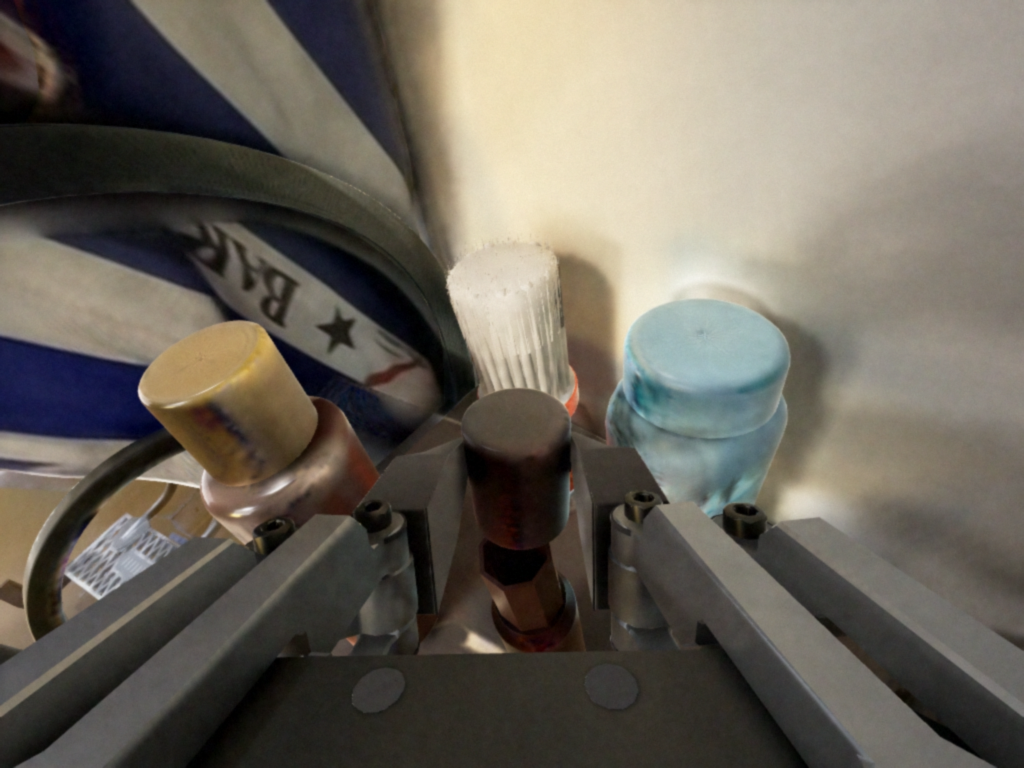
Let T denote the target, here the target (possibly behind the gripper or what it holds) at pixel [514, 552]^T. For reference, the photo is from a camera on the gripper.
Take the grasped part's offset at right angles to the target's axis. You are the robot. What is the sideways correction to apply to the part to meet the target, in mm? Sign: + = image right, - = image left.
-6.3 mm
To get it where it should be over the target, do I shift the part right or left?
left
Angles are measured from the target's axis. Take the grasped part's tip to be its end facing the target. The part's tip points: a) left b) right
a
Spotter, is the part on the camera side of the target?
No
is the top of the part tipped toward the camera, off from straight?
no
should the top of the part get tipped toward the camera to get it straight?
yes
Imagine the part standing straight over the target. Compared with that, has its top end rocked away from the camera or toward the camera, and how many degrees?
Away from the camera, 7 degrees.
